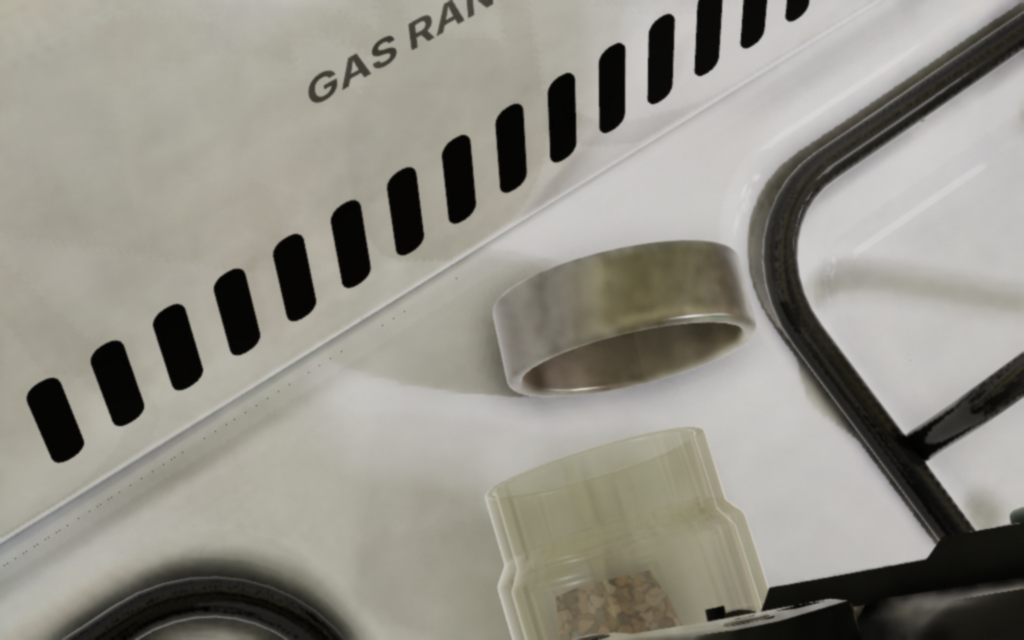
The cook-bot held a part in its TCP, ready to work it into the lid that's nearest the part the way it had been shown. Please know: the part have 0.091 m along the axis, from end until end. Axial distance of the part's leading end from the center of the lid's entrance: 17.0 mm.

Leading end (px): (594, 463)
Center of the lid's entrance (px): (632, 360)
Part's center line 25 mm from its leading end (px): (639, 608)
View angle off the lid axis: 77 degrees
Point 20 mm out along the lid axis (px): (659, 473)
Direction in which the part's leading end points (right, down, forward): [-0.28, -0.93, 0.21]
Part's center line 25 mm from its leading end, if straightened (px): (627, 611)
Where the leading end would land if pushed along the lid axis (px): (572, 365)

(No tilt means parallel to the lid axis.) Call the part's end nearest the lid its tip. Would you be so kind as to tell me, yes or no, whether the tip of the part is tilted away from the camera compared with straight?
No

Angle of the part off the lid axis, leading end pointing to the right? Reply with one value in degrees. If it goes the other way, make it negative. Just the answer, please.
-4

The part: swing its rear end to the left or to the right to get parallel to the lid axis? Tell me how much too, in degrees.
Left, 4 degrees

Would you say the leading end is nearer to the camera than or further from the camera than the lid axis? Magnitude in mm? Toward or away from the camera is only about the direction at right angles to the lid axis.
Nearer, 6 mm

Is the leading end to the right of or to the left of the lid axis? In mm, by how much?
Left, 10 mm
